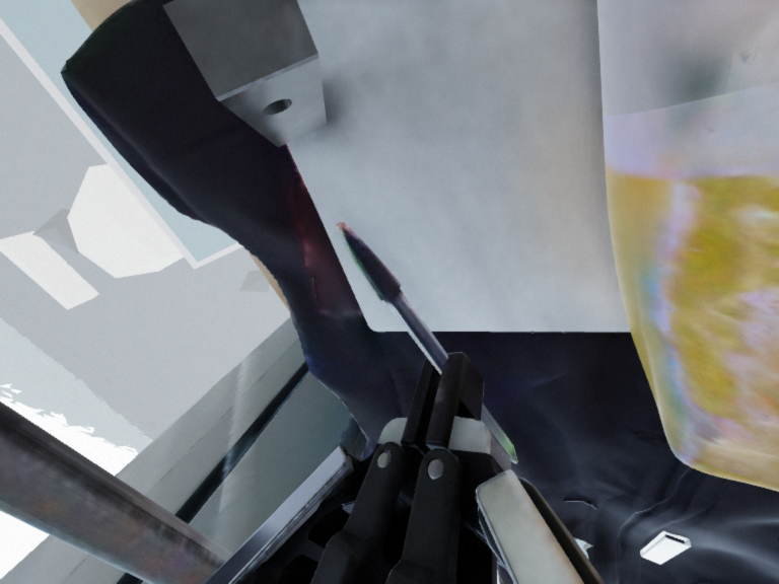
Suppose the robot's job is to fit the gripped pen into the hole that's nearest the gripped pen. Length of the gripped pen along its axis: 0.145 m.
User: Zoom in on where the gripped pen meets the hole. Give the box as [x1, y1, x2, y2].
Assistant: [210, 50, 550, 390]
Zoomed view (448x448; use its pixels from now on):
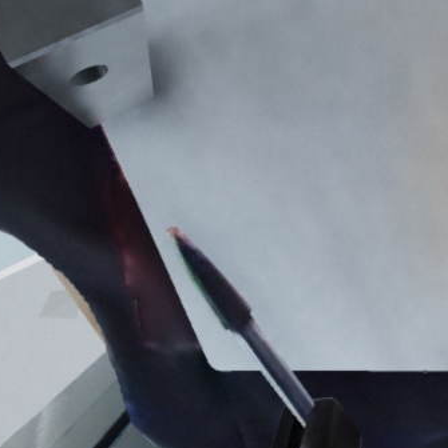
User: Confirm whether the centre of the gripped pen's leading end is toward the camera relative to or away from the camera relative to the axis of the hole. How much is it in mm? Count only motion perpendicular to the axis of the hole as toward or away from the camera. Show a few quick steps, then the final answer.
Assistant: Leading end at (169, 227), hole at (89, 75)
Gap along the axis ≈ 32.5 mm
Pushed straight in, it lands at (95, 76)
Its miss has a component of 3.0 px away from the camera
Scale that way ≈ 1.79 px/mm
Offset = 3.0 / 1.79 = 1.7 mm
=> 1.7 mm away
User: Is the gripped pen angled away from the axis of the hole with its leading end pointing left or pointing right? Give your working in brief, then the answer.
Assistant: Leading end at (169, 227)
50 mm back along its center line: (278, 371)
If it were straight, that would be at (245, 381)
The difference has a component of 33.4 px right
At about 3.34 px/mm, that's 33.4 / 3.34 = 10.0 mm
Its rear end leans asin(10.0 / 50) = 12° that way, so its leading end points left
=> left
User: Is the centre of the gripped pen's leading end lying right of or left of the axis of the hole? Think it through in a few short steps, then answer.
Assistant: Leading end at (169, 227), hole at (89, 75)
Gap along the axis ≈ 32.5 mm
Pushed straight in, it lands at (95, 76)
Its miss has a component of 5.3 px right
Scale that way ≈ 5.02 px/mm
Offset = 5.3 / 5.02 = 1.1 mm
=> right
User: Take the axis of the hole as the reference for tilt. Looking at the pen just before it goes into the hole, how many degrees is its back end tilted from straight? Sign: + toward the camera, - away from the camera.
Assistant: +5°
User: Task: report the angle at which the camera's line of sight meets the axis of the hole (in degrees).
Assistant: 74
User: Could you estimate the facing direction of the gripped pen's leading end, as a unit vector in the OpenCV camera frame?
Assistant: [-0.57, -0.75, -0.34]
